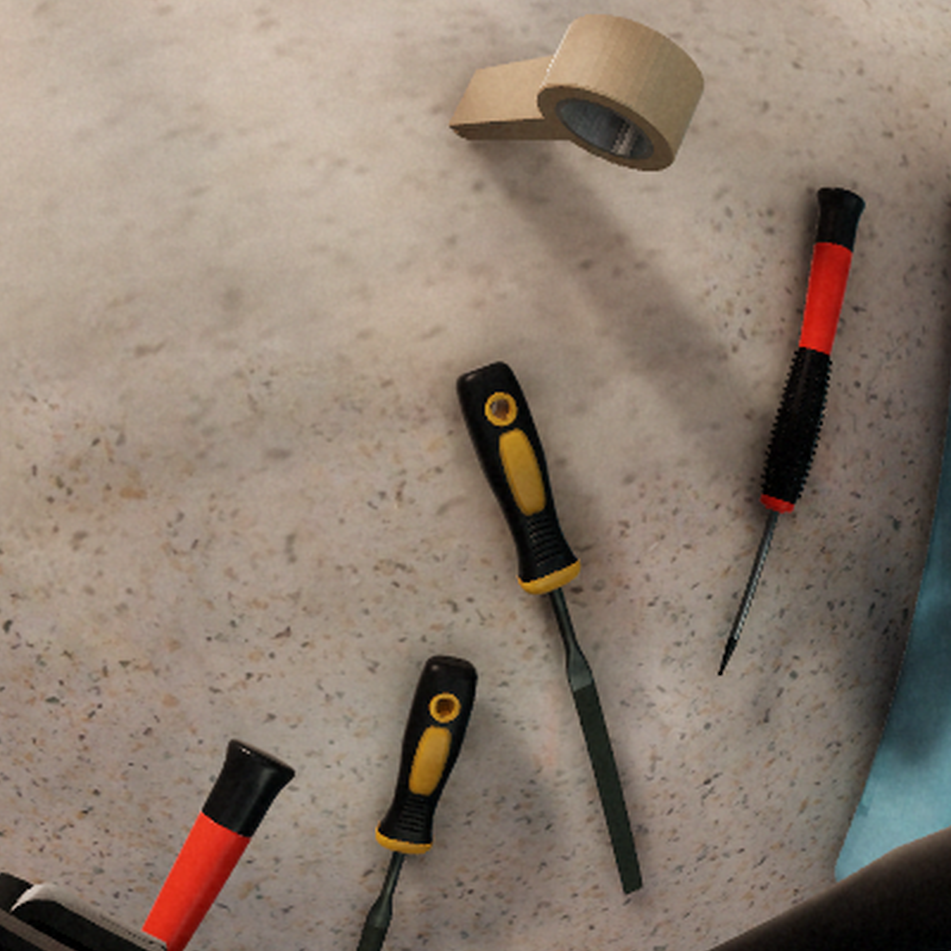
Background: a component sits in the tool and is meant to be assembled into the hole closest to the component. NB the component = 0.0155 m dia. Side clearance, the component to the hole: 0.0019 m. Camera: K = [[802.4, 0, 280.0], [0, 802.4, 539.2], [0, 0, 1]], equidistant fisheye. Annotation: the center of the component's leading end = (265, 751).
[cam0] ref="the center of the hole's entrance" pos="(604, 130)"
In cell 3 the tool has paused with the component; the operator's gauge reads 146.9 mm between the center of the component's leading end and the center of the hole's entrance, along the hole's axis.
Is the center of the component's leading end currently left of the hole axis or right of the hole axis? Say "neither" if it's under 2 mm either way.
Left
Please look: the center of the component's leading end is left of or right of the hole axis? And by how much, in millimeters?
Left, 3.6 mm
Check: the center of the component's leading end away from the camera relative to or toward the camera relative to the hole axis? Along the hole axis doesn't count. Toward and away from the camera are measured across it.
Toward
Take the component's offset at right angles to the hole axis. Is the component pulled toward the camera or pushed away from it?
pulled
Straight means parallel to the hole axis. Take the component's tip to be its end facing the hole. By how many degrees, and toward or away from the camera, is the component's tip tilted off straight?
23 degrees, away from the camera.
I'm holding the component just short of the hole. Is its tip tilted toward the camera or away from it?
Away from the camera.
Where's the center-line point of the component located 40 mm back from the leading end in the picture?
(176, 915)
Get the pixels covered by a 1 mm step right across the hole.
4.8
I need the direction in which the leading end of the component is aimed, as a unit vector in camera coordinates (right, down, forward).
[0.46, -0.87, 0.19]
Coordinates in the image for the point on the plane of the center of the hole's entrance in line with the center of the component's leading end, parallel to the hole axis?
(597, 101)
